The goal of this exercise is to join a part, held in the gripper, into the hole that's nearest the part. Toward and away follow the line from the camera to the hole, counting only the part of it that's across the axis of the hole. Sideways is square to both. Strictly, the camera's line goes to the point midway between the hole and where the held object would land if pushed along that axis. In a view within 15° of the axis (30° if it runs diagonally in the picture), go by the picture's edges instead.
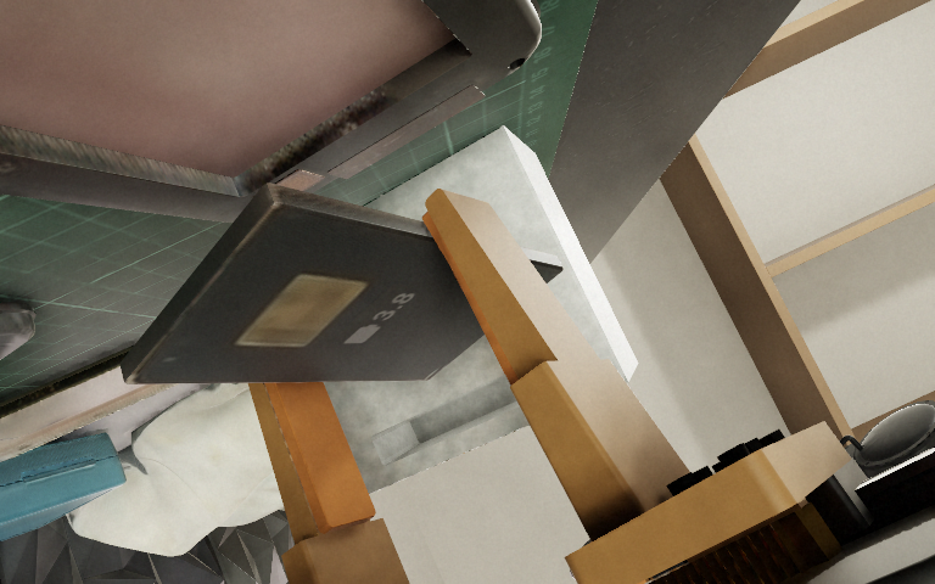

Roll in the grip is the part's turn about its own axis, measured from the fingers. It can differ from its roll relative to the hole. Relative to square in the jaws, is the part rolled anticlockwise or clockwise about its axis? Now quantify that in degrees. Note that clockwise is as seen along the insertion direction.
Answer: 0 degrees
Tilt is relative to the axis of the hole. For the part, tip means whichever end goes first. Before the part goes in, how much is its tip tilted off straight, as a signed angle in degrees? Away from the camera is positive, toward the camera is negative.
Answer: -17°
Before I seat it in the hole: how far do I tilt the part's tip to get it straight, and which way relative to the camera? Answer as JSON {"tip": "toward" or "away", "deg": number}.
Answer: {"tip": "away", "deg": 17}
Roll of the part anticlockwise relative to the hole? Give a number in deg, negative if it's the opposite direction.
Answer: +9
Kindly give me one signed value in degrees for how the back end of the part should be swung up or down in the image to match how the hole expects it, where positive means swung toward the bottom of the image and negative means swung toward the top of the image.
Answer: +14°
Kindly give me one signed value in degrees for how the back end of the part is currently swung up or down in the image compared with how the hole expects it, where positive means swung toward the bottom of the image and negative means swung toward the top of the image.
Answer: -14°
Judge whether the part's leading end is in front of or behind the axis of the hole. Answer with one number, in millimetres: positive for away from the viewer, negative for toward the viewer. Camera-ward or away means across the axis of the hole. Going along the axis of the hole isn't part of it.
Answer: -23
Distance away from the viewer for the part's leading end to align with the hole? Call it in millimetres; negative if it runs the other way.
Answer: +23
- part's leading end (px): [489, 321]
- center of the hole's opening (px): [456, 415]
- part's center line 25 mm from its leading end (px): [417, 315]
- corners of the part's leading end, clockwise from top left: [422, 366], [557, 254], [566, 269], [428, 381]
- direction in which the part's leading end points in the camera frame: [0.62, 0.09, 0.78]
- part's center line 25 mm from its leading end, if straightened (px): [456, 328]
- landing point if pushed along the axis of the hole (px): [506, 318]
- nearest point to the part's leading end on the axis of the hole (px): [434, 429]
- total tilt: 22 degrees
